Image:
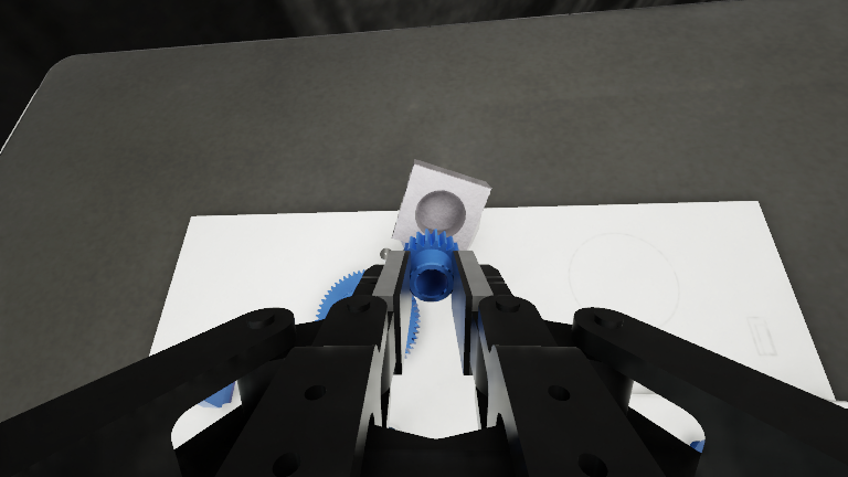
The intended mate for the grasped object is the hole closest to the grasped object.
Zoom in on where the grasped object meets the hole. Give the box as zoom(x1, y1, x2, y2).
zoom(330, 170, 500, 340)
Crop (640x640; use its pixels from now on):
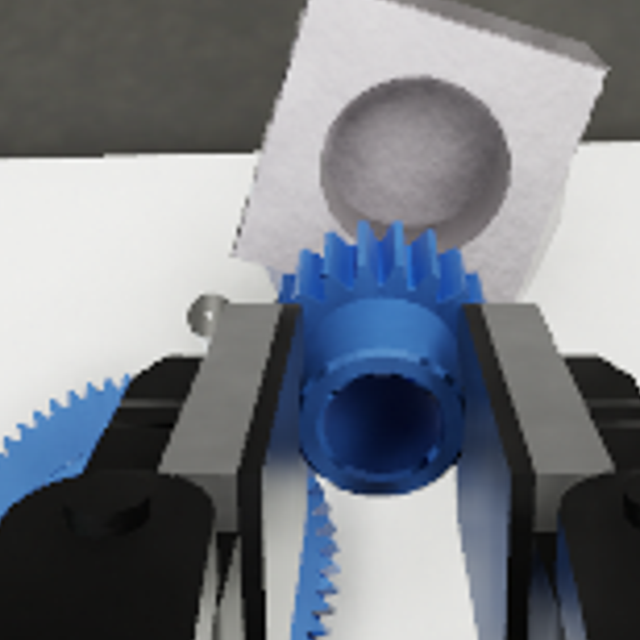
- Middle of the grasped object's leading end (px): [380, 319]
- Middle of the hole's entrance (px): [415, 170]
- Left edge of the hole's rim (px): [319, 179]
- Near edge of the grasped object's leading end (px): [369, 219]
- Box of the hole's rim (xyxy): [319, 76, 510, 259]
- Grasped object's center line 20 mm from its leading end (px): [382, 425]
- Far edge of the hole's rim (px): [422, 259]
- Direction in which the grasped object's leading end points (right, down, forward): [0.01, -0.42, 0.91]
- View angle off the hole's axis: 17°
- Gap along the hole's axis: 28 mm
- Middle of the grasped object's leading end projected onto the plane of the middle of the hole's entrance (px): [376, 228]
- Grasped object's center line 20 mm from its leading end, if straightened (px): [384, 411]
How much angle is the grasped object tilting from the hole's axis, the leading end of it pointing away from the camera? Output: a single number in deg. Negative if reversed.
-4
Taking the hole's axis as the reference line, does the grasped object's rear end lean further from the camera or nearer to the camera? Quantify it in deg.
Further, 4°
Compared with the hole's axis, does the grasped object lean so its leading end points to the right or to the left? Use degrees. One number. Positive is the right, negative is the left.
1
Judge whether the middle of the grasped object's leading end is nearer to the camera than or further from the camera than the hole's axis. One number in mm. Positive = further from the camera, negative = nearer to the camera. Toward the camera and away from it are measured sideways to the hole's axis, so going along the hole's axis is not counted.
7
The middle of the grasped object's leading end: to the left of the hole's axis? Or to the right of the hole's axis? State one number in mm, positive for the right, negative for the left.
-5
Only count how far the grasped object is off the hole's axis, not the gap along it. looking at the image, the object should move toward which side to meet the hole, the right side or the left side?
the right side
